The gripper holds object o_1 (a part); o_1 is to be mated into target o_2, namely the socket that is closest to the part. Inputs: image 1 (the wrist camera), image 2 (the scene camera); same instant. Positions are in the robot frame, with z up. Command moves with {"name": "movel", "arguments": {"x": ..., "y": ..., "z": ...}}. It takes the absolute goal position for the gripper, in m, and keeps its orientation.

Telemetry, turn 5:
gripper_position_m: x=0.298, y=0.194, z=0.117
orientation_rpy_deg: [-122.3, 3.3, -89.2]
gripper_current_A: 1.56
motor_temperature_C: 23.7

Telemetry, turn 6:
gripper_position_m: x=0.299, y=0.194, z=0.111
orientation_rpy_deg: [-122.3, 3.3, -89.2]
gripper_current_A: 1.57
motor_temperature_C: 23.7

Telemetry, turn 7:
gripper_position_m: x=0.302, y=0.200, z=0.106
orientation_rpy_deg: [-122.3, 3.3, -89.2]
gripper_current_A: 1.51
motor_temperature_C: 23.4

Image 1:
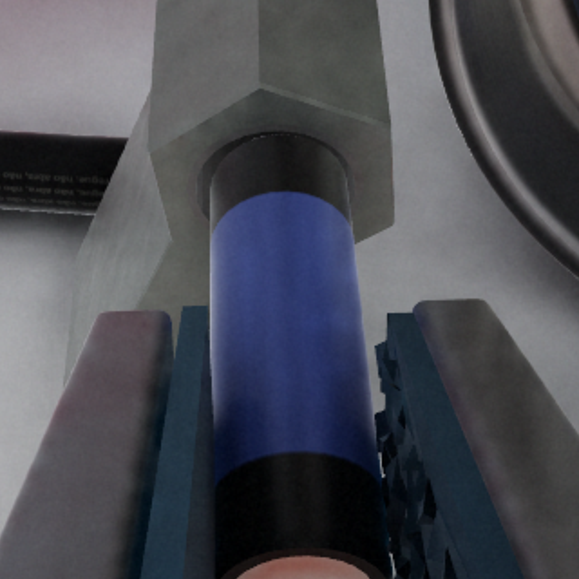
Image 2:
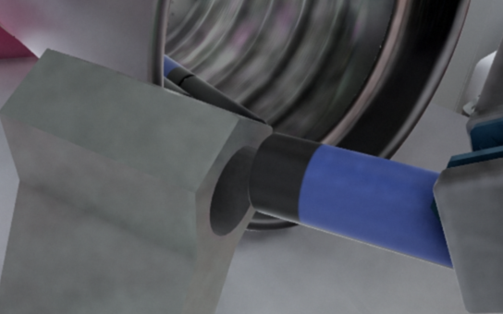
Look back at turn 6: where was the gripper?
x=0.299, y=0.194, z=0.111
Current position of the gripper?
x=0.302, y=0.200, z=0.106
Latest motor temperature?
23.4 C
